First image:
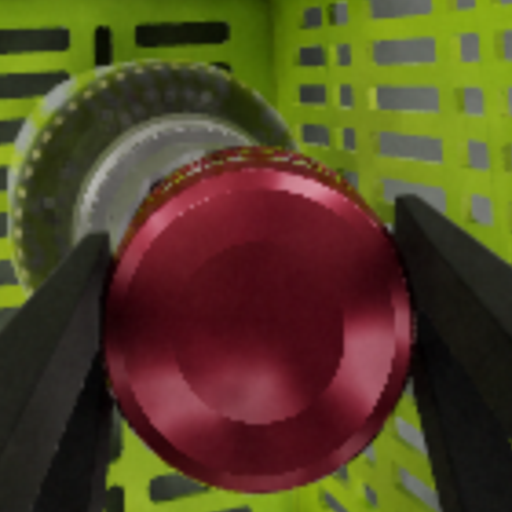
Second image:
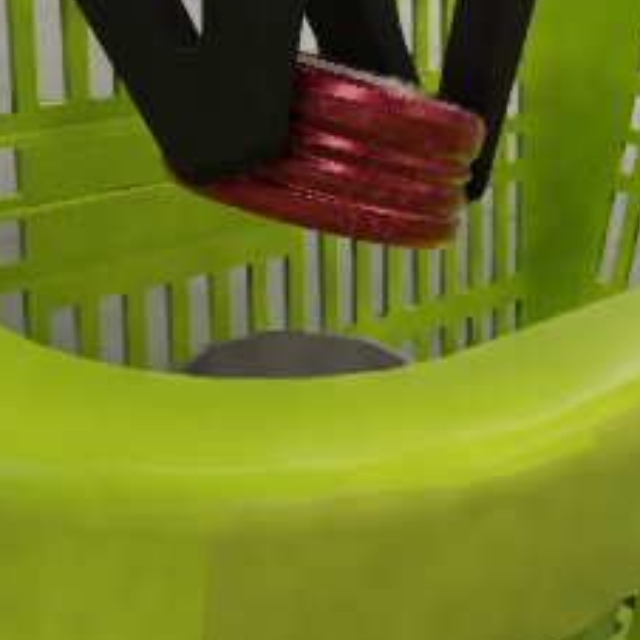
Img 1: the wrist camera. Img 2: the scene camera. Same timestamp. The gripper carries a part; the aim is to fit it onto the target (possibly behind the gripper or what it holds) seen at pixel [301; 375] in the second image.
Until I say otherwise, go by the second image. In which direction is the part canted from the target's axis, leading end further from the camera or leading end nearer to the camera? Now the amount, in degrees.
Nearer, 10 deg
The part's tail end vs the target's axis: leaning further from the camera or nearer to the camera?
Further
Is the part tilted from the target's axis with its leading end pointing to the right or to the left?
Left
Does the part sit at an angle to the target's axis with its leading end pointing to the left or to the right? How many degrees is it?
Left, 11 deg
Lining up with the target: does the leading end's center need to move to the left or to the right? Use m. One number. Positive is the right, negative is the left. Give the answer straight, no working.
0.000
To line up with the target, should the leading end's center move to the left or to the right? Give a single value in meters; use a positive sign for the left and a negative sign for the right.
0.000
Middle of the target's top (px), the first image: (213, 249)
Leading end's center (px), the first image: (253, 285)
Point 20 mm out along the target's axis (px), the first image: (247, 276)
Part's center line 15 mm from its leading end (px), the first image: (257, 318)
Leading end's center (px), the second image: (310, 212)
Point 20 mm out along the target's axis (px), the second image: (310, 236)
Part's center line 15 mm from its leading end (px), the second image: (341, 103)
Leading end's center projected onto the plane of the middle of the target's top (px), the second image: (299, 373)
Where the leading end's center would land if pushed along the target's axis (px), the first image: (213, 252)
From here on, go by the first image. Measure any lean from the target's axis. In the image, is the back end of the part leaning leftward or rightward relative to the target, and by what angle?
Leftward, 15°
